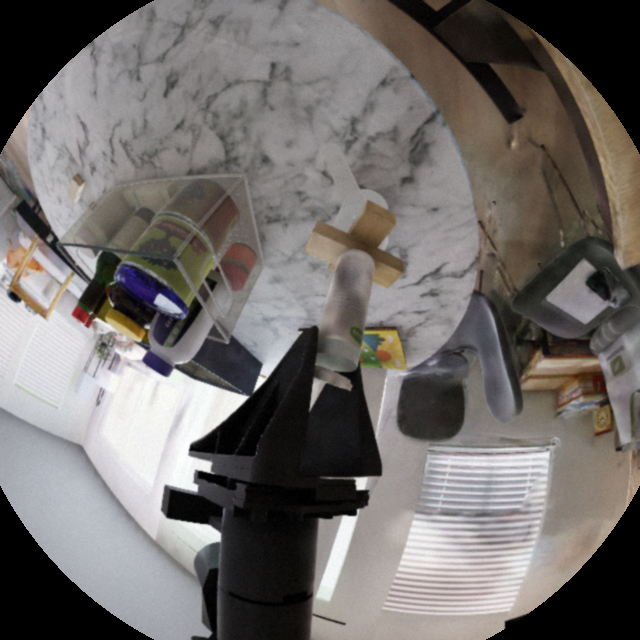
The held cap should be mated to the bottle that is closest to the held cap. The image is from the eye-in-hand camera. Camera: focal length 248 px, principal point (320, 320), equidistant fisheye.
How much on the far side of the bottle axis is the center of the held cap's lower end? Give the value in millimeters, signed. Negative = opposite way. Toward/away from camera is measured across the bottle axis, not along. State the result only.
2

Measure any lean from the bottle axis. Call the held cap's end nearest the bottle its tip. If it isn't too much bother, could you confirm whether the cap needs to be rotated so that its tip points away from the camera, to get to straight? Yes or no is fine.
Yes

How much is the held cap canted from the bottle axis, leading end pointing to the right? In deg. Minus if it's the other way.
6
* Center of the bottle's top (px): (333, 363)
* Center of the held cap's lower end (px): (325, 370)
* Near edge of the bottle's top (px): (336, 354)
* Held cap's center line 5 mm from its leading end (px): (322, 378)
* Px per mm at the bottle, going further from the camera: 0.6
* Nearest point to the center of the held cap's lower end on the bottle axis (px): (331, 371)
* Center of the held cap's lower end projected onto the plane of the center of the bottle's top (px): (327, 362)
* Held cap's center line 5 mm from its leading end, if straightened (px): (323, 378)
